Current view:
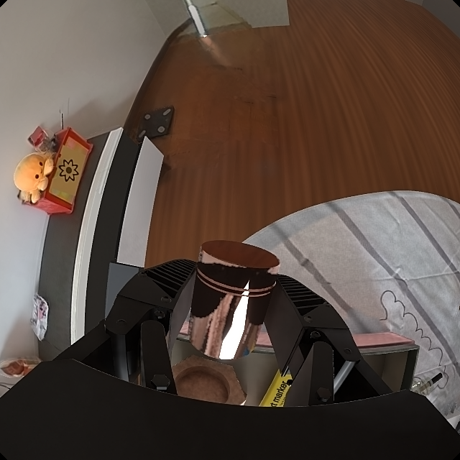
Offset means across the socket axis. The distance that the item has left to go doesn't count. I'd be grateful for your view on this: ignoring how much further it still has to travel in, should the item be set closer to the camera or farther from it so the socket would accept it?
closer
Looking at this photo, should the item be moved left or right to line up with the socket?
It should be moved left.
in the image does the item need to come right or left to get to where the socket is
left
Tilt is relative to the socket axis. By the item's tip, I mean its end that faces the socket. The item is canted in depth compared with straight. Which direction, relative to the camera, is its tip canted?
Toward the camera
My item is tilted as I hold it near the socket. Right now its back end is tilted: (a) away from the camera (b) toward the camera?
a
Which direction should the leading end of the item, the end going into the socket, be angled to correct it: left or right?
right
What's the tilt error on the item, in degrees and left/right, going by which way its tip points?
2° left
